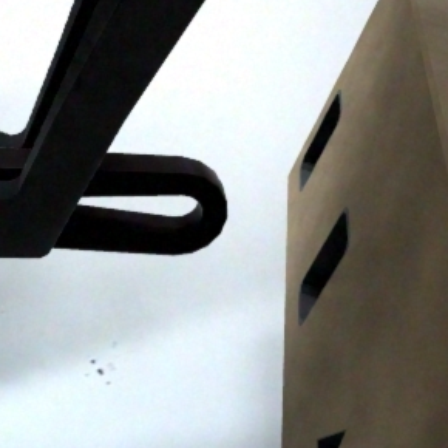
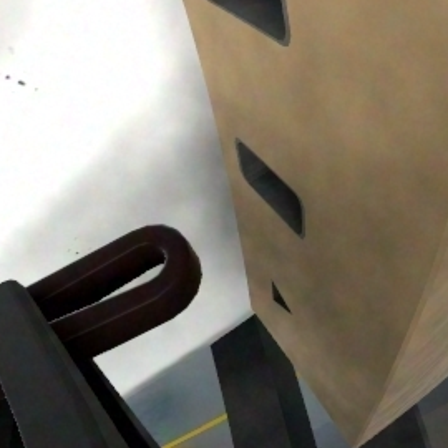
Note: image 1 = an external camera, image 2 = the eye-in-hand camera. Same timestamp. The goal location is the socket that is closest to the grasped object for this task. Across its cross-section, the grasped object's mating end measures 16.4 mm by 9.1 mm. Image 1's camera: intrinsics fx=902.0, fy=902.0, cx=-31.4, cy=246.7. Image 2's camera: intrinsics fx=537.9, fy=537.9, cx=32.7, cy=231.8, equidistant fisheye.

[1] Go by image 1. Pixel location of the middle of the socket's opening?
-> (322, 267)
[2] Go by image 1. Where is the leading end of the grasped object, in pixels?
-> (225, 208)
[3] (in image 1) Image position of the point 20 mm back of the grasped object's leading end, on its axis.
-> (108, 202)
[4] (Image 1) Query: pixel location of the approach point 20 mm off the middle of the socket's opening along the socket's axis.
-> (208, 231)
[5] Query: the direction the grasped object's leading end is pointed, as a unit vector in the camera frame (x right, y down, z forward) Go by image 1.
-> [0.99, 0.06, -0.10]
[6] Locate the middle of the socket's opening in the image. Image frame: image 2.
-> (269, 187)
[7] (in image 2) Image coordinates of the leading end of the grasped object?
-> (194, 250)
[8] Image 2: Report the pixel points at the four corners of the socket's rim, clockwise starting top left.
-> (235, 137), (301, 199), (302, 239), (243, 177)
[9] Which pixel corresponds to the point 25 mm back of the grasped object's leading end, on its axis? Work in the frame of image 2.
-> (67, 316)
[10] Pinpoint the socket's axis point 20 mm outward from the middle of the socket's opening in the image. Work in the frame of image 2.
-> (177, 245)
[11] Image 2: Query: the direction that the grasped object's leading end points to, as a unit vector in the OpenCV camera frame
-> [0.82, -0.47, -0.32]
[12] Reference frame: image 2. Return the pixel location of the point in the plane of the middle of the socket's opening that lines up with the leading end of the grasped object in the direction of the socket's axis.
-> (282, 193)
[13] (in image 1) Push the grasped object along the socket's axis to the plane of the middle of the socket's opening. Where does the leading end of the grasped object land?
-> (332, 242)
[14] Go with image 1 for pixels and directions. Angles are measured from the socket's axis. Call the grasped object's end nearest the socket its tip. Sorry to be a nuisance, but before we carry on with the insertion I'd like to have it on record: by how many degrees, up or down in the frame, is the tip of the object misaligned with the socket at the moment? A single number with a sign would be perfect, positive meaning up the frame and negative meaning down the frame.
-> +14°
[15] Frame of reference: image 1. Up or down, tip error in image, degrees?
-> Up 14°
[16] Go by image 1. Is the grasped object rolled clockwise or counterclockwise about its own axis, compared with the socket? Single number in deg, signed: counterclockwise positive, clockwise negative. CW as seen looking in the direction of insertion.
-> 7
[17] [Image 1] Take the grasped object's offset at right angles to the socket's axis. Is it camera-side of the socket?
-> Yes.
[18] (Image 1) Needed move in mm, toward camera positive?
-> -1 mm
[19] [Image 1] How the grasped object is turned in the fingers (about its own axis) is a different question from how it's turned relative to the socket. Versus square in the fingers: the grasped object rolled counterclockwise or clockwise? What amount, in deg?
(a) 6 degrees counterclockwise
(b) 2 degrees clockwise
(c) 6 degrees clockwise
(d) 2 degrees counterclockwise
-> a
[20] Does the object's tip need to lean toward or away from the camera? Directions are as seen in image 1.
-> It needs to lean toward the camera.
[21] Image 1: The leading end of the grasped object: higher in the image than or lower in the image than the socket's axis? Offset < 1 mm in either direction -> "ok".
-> higher
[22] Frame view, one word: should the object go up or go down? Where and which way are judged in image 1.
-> down
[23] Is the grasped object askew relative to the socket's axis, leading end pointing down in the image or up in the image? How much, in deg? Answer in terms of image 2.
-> down, 3 degrees
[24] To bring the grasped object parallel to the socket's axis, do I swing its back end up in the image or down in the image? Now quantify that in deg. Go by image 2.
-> down, 3 degrees
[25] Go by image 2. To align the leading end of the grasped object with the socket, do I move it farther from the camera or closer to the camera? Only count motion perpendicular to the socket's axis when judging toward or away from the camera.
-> farther
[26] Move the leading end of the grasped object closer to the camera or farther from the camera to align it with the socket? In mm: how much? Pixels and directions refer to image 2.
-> farther, 4 mm
